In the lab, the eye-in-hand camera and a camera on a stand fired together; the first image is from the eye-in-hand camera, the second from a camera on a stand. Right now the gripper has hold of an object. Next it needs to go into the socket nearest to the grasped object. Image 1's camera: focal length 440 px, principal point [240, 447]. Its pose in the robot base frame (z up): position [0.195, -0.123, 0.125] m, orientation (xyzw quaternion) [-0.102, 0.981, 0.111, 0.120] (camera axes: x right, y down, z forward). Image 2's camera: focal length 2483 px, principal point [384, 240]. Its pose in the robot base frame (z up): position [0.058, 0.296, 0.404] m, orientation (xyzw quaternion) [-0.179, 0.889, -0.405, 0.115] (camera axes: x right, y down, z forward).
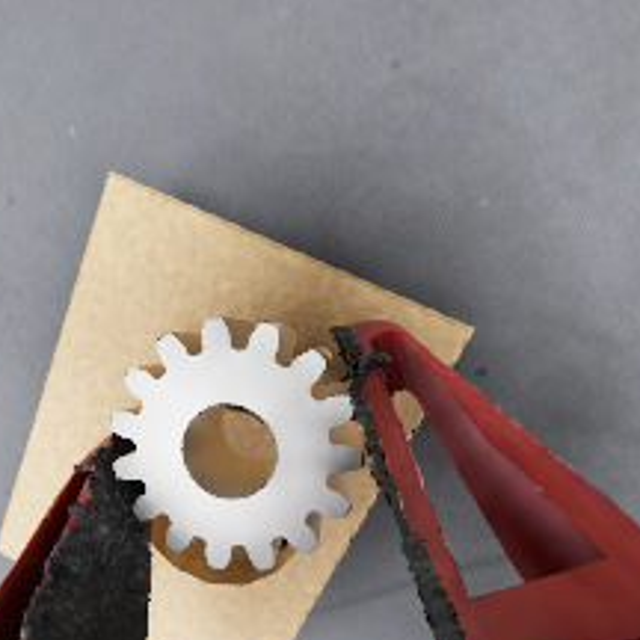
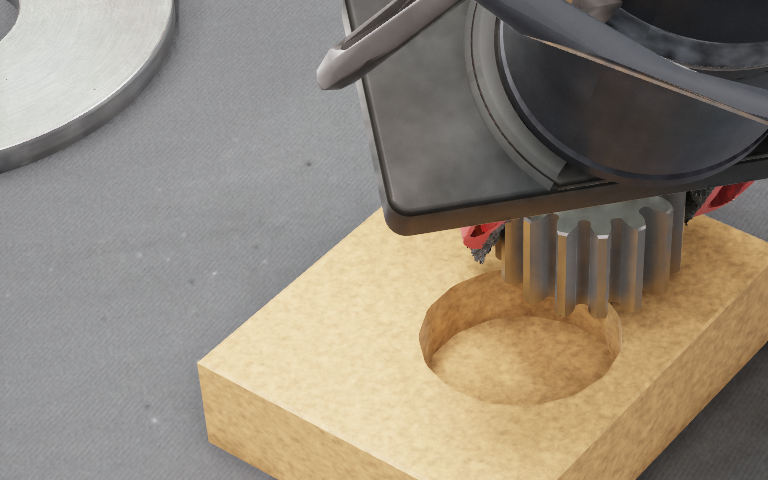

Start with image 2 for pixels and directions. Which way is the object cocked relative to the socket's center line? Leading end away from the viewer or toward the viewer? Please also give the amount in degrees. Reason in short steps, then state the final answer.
Leading end at [588, 255]
10 mm back along its center line: [589, 223]
If it were straight, that would be at [588, 221]
The difference has a component of 1.1 px toward the viewer
At about 2.86 px/mm, that's 1.1 / 2.86 = 0.4 mm
Its rear end leans asin(0.4 / 10) = 2° that way, so its leading end points away from the viewer
Final answer: away, 2°
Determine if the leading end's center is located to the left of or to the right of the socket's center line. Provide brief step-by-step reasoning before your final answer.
Leading end at [588, 255], socket at [520, 334]
Gap along the axis ≈ 7.9 mm
Pushed straight in, it lands at [588, 281]
Its miss has a component of 69.1 px to the right
Scale that way ≈ 4.41 px/mm
Offset = 69.1 / 4.41 = 15.7 mm
Final answer: right
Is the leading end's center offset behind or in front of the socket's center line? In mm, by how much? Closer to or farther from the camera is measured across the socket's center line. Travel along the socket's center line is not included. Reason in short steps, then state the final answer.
Image 2: leading end at [588, 255], socket at [520, 334]
Image 1: leading end at [257, 424], socket at [217, 500]
Let g be the gap along the axis, d the offset away from image 2's camera, and s the offset to the right in image 2
s ≈ 15.7 mm
In image 2 it looks 17.5 mm out along the axis: 0.74 g + 0.68 d - 0.01 s = 17.5
In image 1 it looks -17.3 mm out along the axis: 0.43 g - 0.52 d - 0.74 s = -17.3
Solving: g = 7.9 mm, d = 17.4 mm
Final answer: behind, 17.4 mm
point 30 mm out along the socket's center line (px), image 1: [167, 550]
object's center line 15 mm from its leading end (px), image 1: [242, 439]
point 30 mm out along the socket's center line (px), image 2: [517, 232]
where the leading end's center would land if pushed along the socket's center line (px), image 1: [264, 419]
